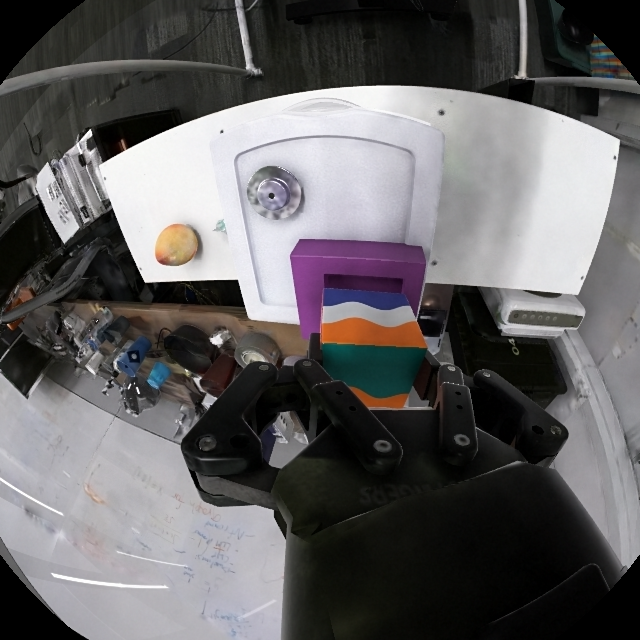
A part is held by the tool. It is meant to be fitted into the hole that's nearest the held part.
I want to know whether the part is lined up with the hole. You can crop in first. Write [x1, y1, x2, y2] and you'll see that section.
[270, 220, 480, 430]
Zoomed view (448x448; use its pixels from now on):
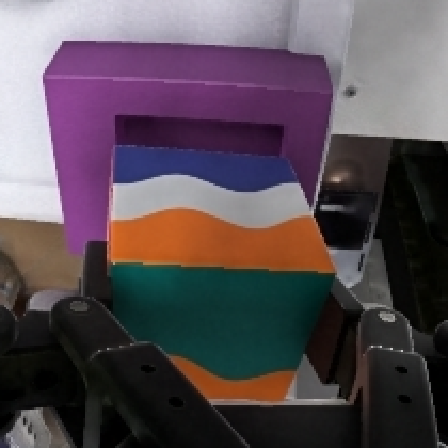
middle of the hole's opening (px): (198, 188)
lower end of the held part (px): (191, 222)
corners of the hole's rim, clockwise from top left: (114, 114), (289, 125), (270, 252), (122, 240)
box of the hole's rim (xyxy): [114, 114, 289, 252]
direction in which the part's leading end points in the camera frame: [0.03, -0.58, 0.82]
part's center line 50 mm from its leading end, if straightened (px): (174, 340)
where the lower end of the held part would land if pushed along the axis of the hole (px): (197, 173)

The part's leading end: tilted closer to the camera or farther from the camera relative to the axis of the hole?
farther

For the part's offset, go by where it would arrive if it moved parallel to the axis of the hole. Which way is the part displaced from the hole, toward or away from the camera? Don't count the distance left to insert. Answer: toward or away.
toward

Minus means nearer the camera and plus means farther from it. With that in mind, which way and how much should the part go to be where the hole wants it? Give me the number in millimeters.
+7.0 mm

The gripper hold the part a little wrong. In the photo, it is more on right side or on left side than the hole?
Left side

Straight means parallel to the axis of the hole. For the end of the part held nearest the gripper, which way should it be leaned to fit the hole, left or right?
left

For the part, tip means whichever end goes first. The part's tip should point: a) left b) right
b

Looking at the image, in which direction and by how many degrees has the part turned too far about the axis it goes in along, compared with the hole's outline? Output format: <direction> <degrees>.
clockwise 6
